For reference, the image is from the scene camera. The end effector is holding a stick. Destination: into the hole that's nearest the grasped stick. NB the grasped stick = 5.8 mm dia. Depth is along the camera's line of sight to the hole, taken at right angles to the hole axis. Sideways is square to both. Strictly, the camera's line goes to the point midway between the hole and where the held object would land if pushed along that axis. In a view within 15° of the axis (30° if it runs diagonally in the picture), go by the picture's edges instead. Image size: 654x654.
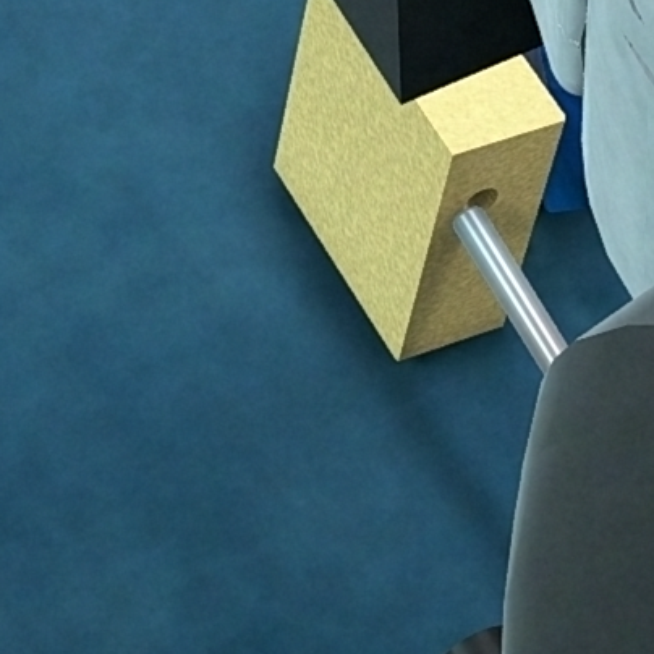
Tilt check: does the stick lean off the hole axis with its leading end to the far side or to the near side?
near side
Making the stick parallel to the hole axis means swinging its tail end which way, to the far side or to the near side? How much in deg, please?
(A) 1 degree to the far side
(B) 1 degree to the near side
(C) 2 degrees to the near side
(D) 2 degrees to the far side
C
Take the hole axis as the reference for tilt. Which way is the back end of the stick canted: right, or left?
It's canted left.
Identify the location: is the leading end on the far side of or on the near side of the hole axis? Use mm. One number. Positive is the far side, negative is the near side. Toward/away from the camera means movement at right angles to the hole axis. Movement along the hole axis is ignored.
-2.4
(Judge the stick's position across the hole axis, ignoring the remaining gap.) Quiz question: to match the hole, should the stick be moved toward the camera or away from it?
Away from it
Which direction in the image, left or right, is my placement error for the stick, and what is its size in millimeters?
Left, 3.2 mm
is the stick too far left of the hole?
yes
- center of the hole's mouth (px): (480, 202)
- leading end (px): (466, 215)
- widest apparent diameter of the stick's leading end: 35 px
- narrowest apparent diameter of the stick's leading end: 16 px
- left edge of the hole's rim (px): (464, 213)
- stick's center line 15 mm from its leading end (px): (508, 283)
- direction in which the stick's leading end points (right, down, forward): [-0.43, -0.76, 0.50]
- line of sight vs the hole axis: 60 degrees
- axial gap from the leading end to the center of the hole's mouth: 2.0 mm
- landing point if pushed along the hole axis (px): (460, 206)
